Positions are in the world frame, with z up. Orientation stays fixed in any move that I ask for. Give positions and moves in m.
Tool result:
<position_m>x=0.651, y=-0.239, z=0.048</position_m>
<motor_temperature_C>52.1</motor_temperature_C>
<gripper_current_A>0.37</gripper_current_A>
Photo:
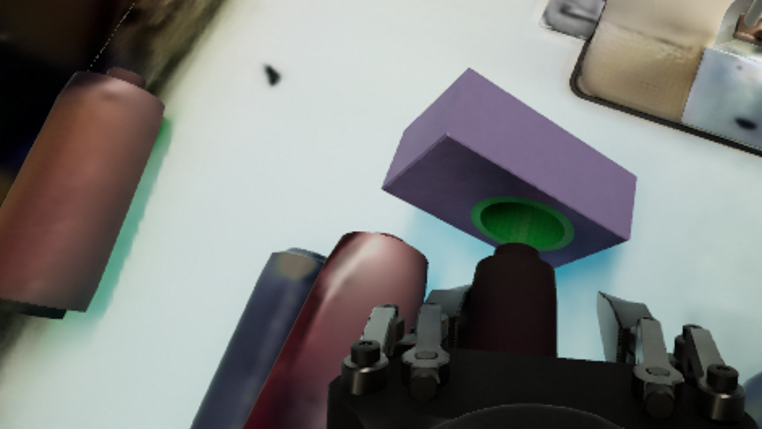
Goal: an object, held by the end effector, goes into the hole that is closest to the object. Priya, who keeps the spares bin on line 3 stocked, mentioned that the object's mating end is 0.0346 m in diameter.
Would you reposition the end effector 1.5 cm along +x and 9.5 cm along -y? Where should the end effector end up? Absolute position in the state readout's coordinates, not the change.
x=0.666, y=-0.334, z=0.048
